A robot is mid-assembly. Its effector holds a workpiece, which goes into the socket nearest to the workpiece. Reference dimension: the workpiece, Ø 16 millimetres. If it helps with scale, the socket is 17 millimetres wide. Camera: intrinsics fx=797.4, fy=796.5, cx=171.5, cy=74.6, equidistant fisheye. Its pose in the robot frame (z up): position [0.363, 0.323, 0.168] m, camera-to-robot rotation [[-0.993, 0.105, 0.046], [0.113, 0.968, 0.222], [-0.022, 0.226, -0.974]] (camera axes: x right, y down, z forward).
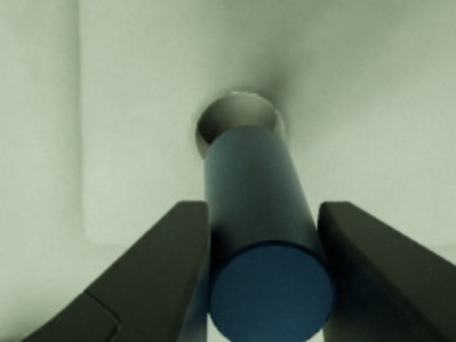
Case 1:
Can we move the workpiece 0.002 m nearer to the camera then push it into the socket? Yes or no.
Yes. It's already straight, so go ahead.
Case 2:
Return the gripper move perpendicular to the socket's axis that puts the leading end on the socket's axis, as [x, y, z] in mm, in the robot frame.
[0.4, -1.8, 0.0]
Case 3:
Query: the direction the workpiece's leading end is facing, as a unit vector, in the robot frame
[-0.01, 0.00, -1.00]
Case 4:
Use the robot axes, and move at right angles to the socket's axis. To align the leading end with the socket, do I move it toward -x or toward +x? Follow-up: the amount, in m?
0.000 m
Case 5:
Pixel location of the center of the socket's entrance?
(240, 135)
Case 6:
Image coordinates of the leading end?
(247, 166)
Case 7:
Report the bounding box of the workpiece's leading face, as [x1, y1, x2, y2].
[203, 124, 291, 207]
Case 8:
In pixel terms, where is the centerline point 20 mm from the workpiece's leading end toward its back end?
(255, 209)
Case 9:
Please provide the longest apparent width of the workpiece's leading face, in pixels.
89
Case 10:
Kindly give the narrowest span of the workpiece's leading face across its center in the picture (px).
83
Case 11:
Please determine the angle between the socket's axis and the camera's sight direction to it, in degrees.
18
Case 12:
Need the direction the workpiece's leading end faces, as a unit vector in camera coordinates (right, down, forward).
[0.03, -0.22, 0.97]
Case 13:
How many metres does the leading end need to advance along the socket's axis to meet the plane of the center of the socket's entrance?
0.013 m
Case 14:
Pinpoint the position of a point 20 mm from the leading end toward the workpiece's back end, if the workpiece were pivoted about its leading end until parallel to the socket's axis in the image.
(256, 209)
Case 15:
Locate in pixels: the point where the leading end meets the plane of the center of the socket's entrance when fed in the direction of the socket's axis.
(243, 143)
